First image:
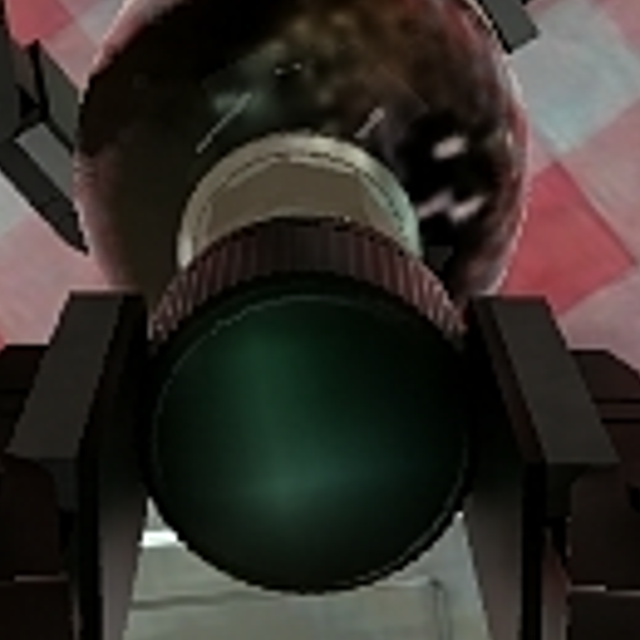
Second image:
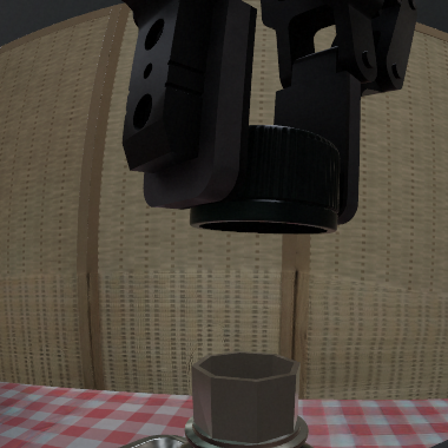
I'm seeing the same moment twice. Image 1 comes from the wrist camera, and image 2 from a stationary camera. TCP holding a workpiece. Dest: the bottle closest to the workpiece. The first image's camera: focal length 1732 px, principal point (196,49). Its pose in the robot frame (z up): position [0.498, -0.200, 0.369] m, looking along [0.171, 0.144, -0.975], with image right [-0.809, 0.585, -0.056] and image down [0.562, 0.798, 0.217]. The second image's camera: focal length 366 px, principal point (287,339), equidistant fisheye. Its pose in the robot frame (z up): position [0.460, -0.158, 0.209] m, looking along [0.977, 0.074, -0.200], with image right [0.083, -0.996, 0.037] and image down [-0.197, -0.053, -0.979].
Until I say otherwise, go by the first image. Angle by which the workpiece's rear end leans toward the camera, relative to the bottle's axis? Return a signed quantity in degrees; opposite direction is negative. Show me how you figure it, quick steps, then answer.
Leading end at (305,365)
10 mm back along its center line: (306,408)
If it were straight, that would be at (306,410)
The difference has a component of 1.7 px toward the camera
At about 10.59 px/mm, that's 1.7 / 10.59 = 0.2 mm
Its rear end leans asin(0.2 / 10) = 1° that way, so its leading end points away from the camera
=> 1
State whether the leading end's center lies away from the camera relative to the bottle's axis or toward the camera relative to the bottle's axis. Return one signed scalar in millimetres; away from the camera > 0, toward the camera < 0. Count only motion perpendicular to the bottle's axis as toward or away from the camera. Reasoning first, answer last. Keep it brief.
The first image: leading end at (305,365), bottle at (299,297)
The second image: leading end at (263,228), bottle at (246,364)
Let g be the gap along the axis, d the offset away from the first image's camera, and s the offset to the right in the first image
s ≈ 0.6 mm
In the first image it looks 6.3 mm out along the axis: 0.35 g + 0.94 d = 6.3
In the second image it looks 27.2 mm out along the axis: 0.96 g + 0.19 d - 0.19 s = 27.2
Solving: g = 29.3 mm, d = -4.2 mm
=> -4.2
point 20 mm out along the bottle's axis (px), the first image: (299,369)
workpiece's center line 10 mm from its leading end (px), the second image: (265,180)
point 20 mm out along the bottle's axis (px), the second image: (248,272)
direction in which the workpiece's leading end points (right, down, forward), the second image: [-0.05, 0.98, 0.21]
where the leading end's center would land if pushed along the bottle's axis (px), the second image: (259,368)
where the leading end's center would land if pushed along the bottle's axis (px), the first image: (304,260)
